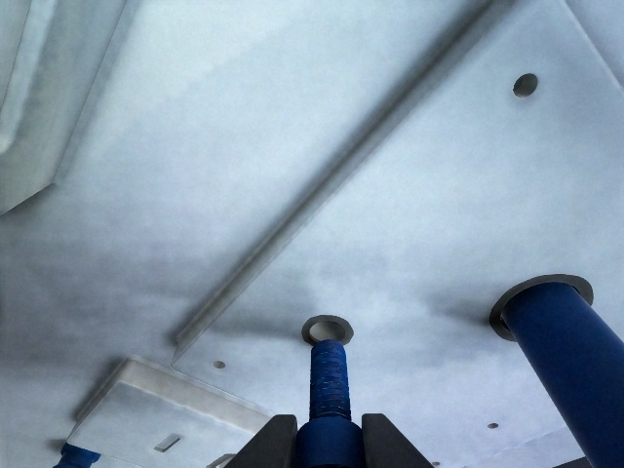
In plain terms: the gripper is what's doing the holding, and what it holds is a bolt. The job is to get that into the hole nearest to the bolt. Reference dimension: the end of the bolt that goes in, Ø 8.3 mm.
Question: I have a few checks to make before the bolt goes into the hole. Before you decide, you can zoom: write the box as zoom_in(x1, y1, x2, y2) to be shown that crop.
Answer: zoom_in(220, 238, 450, 468)
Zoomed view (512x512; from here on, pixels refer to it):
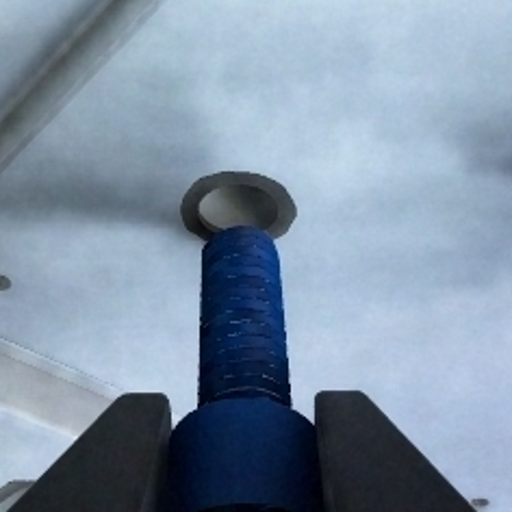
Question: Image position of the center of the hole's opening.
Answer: [238, 211]
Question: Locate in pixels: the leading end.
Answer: [240, 255]
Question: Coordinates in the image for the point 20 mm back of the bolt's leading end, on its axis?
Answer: [244, 440]
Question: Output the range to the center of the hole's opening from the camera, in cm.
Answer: 8.4 cm
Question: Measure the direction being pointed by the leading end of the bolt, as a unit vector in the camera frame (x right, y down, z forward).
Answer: [0.03, -0.44, 0.90]
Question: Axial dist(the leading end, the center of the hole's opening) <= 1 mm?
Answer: No
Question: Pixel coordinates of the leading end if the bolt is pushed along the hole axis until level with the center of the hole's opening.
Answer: [239, 222]
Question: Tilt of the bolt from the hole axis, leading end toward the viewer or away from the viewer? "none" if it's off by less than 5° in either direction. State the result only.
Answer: Away
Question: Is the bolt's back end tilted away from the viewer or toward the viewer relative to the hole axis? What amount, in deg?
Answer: Toward, 8°
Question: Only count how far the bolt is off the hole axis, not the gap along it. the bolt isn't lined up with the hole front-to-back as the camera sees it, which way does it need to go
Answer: forward, toward the camera
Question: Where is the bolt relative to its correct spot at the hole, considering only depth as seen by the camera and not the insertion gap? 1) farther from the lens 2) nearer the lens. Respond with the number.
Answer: 1
